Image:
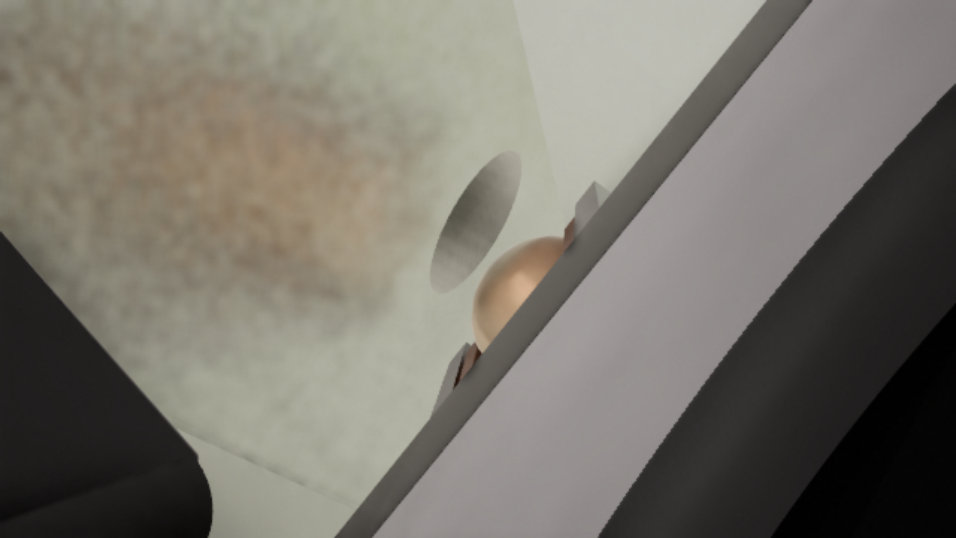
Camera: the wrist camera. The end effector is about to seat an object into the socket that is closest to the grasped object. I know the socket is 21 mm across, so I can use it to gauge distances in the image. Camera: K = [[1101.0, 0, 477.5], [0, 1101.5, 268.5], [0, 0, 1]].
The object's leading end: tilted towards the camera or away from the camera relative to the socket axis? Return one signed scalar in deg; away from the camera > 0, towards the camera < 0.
1.0
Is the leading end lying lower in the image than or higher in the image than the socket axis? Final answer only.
Lower
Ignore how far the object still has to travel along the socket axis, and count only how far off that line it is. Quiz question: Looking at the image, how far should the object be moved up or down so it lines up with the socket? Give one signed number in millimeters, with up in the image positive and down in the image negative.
+3.2 mm
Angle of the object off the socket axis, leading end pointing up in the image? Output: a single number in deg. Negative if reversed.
13.1
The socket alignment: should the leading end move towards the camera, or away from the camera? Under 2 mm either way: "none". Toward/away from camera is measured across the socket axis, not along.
Away
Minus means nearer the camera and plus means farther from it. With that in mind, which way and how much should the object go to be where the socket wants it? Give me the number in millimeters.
+6.9 mm
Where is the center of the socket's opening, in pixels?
(477, 223)
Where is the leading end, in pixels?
(496, 263)
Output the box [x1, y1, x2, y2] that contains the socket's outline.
[429, 150, 521, 293]
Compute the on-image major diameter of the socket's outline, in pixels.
162
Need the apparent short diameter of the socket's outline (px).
53
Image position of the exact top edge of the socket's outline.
(517, 152)
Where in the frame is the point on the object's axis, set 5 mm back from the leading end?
(525, 290)
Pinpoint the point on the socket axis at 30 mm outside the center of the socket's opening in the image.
(680, 338)
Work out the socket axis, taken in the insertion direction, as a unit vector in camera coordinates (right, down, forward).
[-0.82, -0.48, 0.30]
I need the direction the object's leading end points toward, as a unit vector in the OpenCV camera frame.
[-0.68, -0.66, 0.31]
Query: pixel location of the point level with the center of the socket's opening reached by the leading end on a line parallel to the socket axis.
(449, 236)
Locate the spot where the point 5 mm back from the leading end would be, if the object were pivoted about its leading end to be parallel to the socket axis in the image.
(531, 283)
